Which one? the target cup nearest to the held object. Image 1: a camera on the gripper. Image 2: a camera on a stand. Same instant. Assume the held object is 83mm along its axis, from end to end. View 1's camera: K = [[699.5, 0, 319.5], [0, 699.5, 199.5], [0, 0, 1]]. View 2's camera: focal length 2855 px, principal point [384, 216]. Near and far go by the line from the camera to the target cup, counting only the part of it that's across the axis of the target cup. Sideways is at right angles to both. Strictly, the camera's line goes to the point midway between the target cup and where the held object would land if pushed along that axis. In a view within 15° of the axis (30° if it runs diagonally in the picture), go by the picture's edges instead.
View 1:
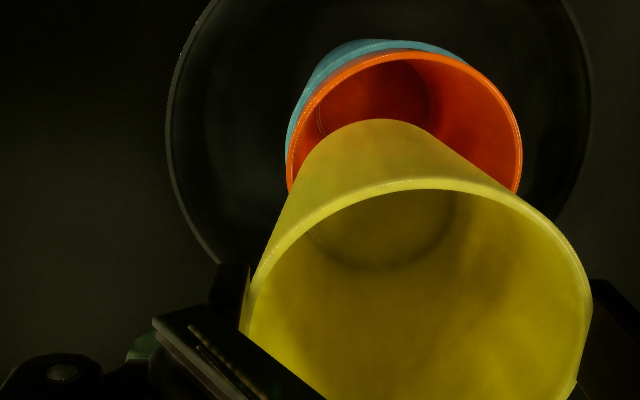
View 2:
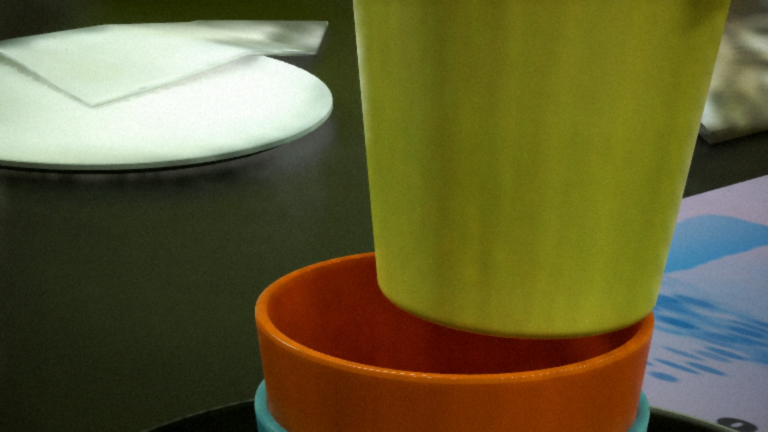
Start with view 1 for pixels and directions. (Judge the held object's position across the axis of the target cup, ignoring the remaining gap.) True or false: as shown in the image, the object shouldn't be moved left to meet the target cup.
True
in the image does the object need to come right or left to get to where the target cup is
right
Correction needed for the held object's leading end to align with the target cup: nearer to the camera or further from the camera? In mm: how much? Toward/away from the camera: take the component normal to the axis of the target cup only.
nearer, 3.6 mm
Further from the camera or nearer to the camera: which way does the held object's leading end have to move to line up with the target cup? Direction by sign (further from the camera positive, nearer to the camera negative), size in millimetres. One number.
-3.6
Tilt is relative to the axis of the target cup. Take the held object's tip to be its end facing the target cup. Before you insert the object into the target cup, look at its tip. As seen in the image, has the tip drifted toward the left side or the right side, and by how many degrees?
The right side, 2.5 degrees
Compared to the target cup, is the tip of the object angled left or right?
Right.
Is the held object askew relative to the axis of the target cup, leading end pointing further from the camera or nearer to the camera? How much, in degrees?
nearer, 0.3°
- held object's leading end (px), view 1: [376, 197]
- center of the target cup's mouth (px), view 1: [405, 171]
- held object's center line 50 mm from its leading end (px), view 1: [396, 271]
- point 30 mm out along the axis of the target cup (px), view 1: [424, 205]
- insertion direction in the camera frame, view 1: [-0.07, -0.37, 0.93]
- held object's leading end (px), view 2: [516, 295]
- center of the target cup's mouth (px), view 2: [455, 308]
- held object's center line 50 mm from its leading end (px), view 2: [535, 48]
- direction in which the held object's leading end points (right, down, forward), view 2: [-0.06, 0.95, 0.29]
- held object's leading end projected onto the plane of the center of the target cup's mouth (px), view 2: [516, 302]
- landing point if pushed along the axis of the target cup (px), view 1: [376, 196]
